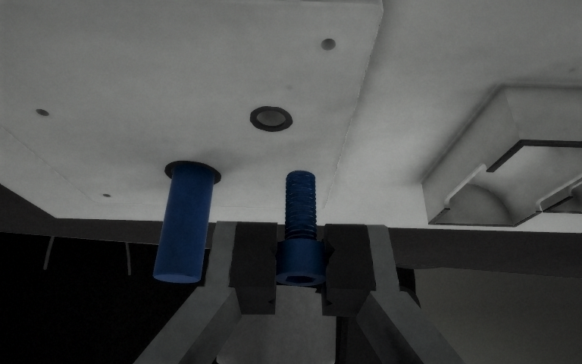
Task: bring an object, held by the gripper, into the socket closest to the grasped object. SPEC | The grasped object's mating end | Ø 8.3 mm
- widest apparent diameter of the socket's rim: 29 px
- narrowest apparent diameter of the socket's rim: 18 px
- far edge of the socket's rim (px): (271, 128)
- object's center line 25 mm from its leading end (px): (300, 265)
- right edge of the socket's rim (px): (285, 120)
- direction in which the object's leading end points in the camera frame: [0.02, -0.86, 0.51]
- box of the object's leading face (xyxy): [285, 169, 315, 184]
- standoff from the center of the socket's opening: 19.2 mm
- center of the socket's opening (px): (271, 119)
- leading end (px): (300, 177)
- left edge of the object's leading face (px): (285, 176)

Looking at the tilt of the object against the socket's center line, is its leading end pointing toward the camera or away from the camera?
away

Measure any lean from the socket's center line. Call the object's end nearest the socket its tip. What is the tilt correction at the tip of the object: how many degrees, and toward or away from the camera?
4° toward the camera
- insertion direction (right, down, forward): [0.02, -0.89, 0.45]

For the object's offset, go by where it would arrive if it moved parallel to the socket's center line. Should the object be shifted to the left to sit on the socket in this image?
Yes

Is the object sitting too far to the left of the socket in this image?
No
